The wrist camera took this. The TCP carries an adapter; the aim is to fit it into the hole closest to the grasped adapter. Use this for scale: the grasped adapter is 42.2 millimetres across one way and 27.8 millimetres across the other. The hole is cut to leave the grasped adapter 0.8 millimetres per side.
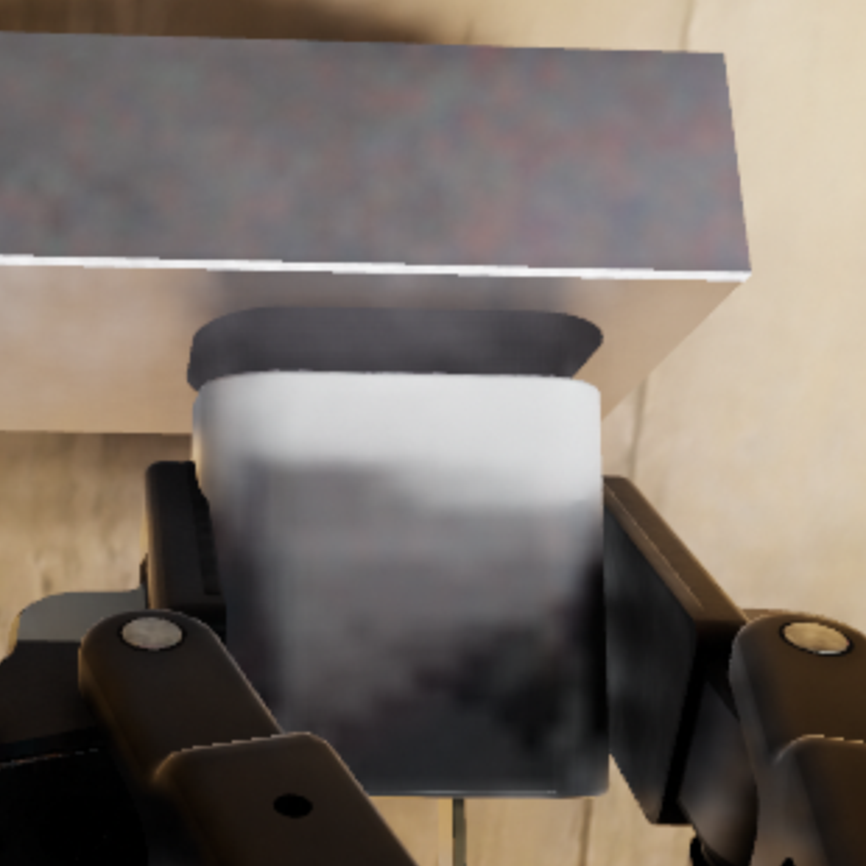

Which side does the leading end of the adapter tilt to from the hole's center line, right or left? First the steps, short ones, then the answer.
Leading end at (388, 397)
30 mm back along its center line: (390, 674)
If it were straight, that would be at (400, 670)
The difference has a component of 9.8 px left
At about 9.64 px/mm, that's 9.8 / 9.64 = 1.0 mm
Its rear end leans asin(1.0 / 30) = 2° that way, so its leading end points right
Answer: right

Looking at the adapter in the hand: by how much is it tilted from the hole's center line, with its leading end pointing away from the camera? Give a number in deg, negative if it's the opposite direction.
-9

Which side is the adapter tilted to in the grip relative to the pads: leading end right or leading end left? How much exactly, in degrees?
0 degrees

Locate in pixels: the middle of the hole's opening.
(387, 362)

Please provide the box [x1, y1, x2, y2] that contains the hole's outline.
[188, 305, 602, 409]

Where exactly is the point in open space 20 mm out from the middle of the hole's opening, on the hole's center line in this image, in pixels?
(394, 537)

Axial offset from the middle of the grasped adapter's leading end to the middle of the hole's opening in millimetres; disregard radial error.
4.3 mm

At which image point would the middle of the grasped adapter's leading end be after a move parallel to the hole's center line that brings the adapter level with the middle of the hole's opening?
(386, 361)

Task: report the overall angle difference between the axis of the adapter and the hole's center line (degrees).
10 degrees
